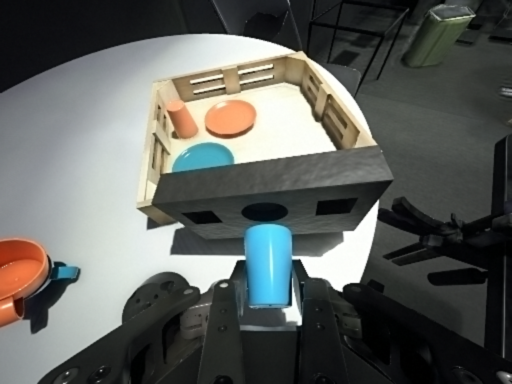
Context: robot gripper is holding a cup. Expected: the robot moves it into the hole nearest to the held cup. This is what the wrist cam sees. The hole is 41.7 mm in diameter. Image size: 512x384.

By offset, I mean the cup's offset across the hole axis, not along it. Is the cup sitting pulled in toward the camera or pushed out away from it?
Pushed out away from the camera, 7 mm.
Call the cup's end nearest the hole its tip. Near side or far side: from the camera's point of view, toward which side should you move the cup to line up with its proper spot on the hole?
Near side
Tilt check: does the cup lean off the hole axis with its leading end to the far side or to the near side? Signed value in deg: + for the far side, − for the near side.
+7
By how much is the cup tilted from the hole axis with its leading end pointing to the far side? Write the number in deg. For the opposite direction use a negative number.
+7
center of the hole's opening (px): (264, 213)
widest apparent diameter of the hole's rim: 47 px
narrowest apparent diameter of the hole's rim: 19 px
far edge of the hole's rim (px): (265, 221)
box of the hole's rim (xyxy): [241, 202, 288, 221]
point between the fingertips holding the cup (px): (269, 272)
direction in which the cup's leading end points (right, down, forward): [0.00, -0.79, 0.61]
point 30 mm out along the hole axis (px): (265, 247)
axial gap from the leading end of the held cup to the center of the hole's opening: 1.8 cm
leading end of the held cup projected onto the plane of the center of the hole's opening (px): (267, 216)
